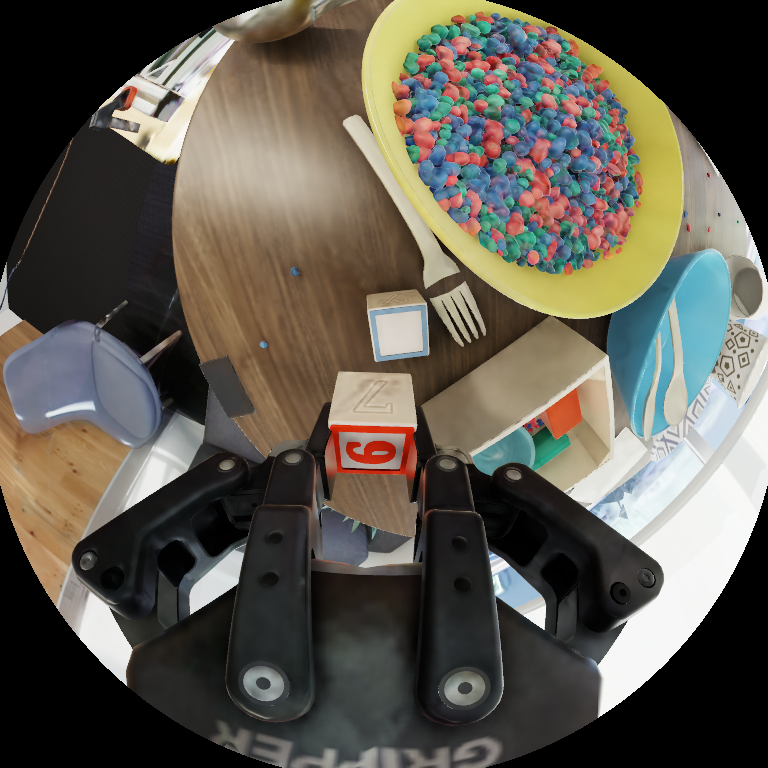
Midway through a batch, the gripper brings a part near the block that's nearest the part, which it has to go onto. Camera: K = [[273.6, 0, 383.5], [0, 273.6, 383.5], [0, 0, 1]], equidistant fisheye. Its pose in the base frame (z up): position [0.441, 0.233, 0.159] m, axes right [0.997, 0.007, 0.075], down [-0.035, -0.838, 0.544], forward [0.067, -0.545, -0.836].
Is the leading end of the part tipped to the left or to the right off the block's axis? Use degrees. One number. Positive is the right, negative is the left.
5

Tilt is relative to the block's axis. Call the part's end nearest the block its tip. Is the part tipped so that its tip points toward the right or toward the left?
Its tip points toward the right.

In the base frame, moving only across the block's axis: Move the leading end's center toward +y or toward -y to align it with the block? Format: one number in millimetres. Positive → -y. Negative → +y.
-18.2

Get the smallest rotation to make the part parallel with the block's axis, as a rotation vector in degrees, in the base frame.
[-6, 4, 0]

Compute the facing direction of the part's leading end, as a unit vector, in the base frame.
[0.07, 0.10, -0.99]

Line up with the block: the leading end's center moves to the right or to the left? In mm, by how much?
18.0 mm right

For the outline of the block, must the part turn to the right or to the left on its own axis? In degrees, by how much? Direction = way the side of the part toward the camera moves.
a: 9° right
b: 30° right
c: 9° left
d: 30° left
c

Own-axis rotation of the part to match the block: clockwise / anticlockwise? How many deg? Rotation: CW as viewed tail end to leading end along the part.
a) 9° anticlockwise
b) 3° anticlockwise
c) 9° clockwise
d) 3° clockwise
a

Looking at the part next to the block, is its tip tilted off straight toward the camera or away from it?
Its tip is tilted off toward the camera.

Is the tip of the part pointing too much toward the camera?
Yes

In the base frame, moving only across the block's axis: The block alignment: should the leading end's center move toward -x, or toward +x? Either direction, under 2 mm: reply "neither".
+x

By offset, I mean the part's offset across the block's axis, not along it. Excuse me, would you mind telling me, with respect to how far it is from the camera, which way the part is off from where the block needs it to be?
Too far from the camera
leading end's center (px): (373, 398)
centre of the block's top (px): (400, 334)
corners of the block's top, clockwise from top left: (368, 311), (426, 304), (428, 355), (376, 362)
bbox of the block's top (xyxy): [368, 304, 428, 362]
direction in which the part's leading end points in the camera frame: [-0.01, -0.62, 0.78]
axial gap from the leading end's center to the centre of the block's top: 29.6 mm
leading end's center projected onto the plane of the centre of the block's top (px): (371, 366)
